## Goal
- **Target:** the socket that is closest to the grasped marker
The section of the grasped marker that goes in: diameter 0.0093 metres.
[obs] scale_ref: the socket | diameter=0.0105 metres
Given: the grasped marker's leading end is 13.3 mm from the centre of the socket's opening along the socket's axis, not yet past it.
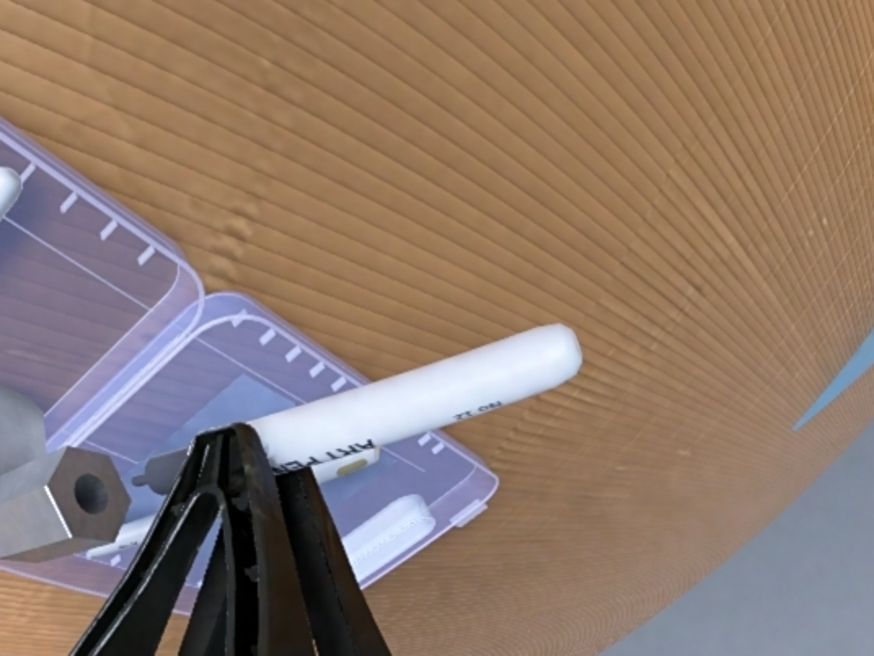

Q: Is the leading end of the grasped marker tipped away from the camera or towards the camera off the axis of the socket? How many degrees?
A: 4° away

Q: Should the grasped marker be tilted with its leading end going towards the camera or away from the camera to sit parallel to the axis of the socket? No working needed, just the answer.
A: towards

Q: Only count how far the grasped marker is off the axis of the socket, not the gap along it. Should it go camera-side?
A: Yes.

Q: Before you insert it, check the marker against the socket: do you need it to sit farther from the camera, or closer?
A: Closer

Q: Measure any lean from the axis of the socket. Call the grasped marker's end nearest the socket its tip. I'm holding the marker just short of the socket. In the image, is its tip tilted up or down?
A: Up

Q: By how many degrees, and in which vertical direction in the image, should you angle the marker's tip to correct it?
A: 5° down

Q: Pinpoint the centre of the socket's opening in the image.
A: (91, 494)

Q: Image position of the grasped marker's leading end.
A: (133, 481)

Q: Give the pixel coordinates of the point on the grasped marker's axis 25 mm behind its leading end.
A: (209, 463)

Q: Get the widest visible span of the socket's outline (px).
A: 43

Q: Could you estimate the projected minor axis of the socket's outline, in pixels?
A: 32

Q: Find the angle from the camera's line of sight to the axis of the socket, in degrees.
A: 41

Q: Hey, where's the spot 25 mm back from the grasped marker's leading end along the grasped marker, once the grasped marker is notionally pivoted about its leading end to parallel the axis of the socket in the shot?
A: (210, 451)

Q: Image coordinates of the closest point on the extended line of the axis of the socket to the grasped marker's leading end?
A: (126, 480)

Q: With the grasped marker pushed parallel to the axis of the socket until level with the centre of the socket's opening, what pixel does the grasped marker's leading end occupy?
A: (98, 494)
